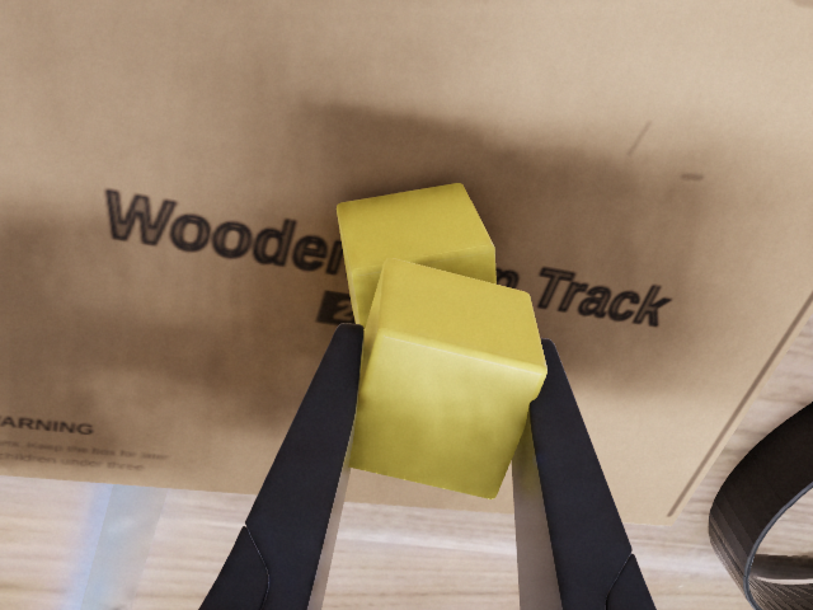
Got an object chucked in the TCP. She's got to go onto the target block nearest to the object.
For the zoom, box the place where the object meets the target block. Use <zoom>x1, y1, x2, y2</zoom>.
<zoom>250, 180, 610, 540</zoom>
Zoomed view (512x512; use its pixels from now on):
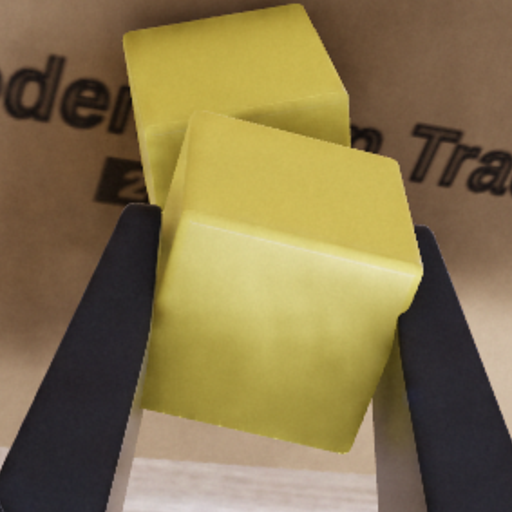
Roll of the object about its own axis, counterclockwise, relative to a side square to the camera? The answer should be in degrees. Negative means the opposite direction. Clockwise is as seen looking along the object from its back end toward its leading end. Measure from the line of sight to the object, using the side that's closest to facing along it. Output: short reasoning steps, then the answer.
Across its leading end, its midline runs from [166, 196] to [366, 246]
Square to the camera, that would run from [164, 224] to [371, 219]
So it's rolled about 18° clockwise
Answer: -18
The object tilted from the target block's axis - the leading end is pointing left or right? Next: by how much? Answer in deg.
Right, 9°
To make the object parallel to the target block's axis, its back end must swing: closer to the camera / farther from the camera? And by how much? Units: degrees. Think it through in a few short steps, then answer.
Leading end at [267, 221]
20 mm back along its center line: [270, 313]
If it were straight, that would be at [305, 331]
The difference has a component of 24.6 px closer to the camera
At about 6.69 px/mm, that's 24.6 / 6.69 = 3.7 mm
Its back end leans asin(3.7 / 20) = 11° that way, so its leading end points farther from the camera
Answer: Farther, 11°
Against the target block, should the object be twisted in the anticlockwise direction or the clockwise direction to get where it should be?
anticlockwise
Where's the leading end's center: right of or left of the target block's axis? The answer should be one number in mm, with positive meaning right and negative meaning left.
0.2
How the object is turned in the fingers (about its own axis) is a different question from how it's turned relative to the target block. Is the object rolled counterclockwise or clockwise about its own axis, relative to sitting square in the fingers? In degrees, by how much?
Clockwise, 11°
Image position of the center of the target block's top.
[256, 195]
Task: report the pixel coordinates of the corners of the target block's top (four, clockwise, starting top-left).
[143, 129], [351, 92], [356, 254], [168, 290]
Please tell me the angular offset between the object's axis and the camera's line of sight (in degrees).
30°
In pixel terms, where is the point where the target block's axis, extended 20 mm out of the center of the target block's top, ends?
[291, 297]
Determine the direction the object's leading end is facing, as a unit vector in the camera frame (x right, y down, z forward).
[0.02, -0.46, 0.89]
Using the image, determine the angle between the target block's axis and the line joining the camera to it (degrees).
38°
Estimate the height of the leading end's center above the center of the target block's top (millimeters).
6.3 mm
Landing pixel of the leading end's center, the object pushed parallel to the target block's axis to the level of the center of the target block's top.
[257, 192]
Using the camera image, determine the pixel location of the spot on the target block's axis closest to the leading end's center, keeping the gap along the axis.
[266, 225]
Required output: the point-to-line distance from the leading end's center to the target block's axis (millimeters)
0.5 mm
